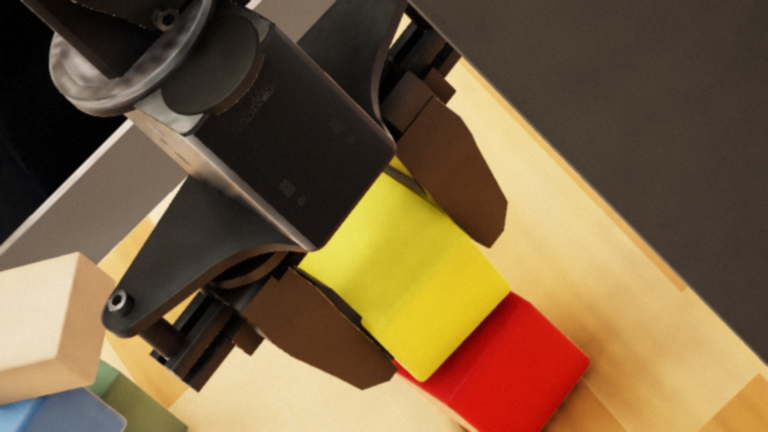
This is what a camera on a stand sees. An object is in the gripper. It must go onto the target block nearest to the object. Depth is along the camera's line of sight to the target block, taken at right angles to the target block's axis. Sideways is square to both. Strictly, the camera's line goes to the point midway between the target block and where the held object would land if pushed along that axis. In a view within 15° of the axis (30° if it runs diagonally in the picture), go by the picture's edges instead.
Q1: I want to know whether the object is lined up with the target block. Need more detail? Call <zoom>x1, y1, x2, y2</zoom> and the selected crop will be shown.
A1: <zoom>340, 122, 650, 432</zoom>
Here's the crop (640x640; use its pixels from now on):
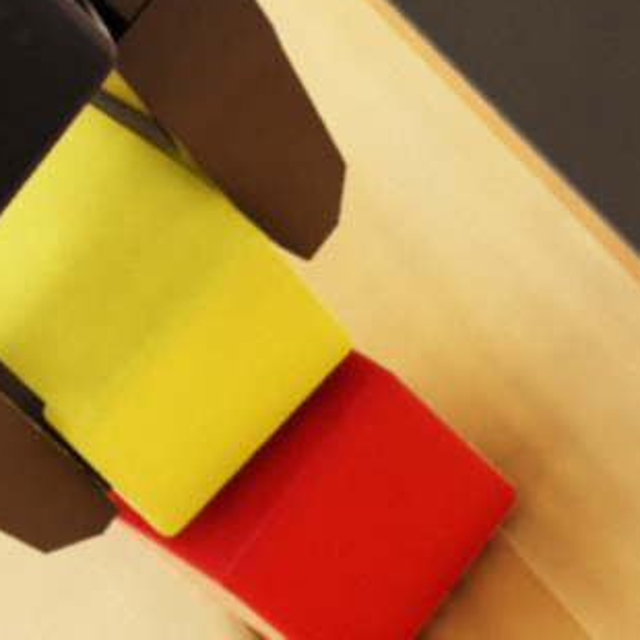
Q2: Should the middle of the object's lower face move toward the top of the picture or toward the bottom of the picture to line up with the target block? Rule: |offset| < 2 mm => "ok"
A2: ok
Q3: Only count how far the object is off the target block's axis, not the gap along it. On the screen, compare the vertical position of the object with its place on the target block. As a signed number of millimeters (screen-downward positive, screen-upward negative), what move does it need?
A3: +1.3 mm
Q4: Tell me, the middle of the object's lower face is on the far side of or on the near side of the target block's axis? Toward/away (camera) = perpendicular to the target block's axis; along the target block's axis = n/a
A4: far side
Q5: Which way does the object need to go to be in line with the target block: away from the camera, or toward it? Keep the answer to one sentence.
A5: It needs to go toward the camera.
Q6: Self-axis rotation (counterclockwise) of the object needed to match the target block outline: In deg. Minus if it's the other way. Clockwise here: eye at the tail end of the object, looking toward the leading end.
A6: 6
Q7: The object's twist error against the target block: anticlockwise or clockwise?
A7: The twist error is clockwise.
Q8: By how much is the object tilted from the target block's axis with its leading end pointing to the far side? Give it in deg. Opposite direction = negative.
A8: 15
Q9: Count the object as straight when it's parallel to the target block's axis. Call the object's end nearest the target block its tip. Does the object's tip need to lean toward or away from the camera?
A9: It needs to lean toward the camera.
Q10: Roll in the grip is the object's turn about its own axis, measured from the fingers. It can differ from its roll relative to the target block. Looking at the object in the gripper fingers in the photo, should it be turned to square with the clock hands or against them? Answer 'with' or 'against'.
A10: against
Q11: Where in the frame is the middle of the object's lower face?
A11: [182, 369]
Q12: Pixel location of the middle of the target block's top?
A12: [229, 427]
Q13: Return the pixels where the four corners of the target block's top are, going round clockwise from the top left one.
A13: [233, 275], [390, 369], [224, 585], [72, 484]
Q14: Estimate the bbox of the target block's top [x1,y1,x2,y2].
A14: [72, 275, 390, 585]
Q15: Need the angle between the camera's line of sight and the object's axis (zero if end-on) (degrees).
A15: 32°
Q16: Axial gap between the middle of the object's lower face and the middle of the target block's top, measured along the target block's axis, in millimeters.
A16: 6.1 mm
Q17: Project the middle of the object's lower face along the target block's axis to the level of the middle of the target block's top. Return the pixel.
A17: [212, 396]
